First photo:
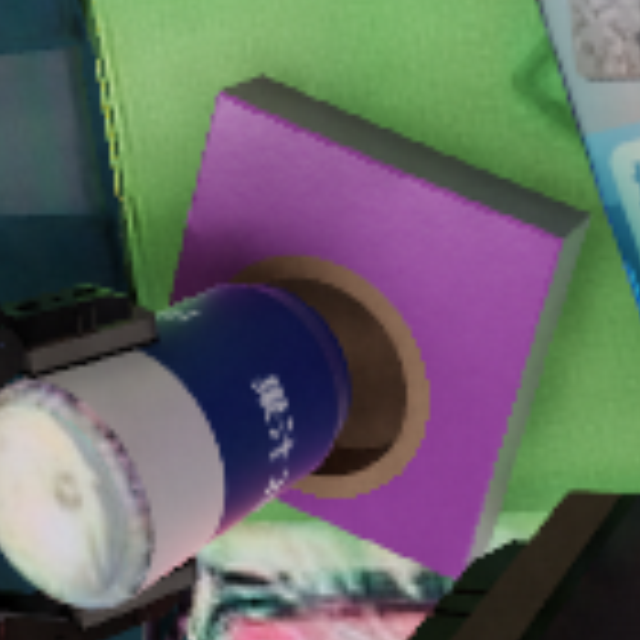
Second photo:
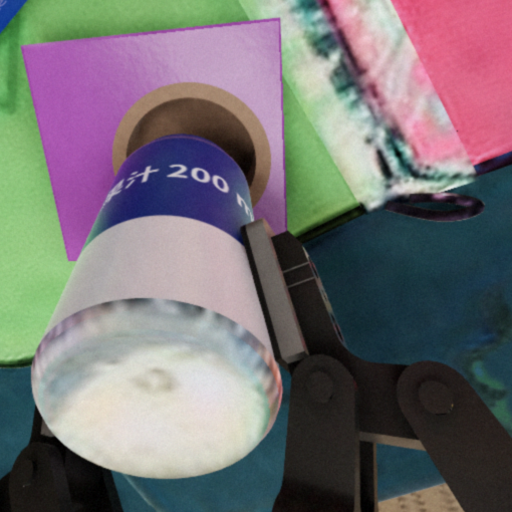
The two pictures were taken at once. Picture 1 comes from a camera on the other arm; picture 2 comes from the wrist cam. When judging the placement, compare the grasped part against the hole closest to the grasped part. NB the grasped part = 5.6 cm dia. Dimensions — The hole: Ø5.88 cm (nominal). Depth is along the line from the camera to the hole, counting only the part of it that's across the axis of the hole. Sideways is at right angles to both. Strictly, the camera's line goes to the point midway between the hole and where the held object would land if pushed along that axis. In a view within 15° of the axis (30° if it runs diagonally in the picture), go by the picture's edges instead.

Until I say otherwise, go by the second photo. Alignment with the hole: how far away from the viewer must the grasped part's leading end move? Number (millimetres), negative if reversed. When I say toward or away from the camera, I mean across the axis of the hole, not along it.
-7.9
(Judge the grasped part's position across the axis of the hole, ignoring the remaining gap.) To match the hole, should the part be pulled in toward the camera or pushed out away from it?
Pulled in
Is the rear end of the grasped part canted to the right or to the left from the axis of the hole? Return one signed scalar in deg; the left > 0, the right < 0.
-5
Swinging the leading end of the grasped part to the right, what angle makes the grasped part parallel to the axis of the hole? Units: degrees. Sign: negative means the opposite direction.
5
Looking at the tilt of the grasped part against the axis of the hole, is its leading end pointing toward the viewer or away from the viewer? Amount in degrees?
Toward, 6°
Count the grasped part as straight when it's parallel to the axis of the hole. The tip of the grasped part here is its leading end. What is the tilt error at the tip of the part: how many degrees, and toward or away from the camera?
6° toward the camera
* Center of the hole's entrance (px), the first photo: [311, 379]
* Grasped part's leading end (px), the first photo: [276, 371]
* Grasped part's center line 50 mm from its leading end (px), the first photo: [171, 432]
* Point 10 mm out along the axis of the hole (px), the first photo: [297, 391]
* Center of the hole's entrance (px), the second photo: [190, 162]
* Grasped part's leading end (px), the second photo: [182, 186]
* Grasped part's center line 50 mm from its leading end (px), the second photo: [172, 261]
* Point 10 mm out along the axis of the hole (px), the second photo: [187, 170]
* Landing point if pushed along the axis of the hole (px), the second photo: [185, 178]
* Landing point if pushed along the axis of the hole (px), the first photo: [291, 359]
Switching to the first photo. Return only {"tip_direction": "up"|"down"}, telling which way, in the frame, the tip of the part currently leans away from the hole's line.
{"tip_direction": "down"}
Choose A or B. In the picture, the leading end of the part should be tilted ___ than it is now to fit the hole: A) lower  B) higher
B
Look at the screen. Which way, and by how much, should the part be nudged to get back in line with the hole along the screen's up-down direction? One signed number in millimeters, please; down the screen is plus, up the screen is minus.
+7.7 mm
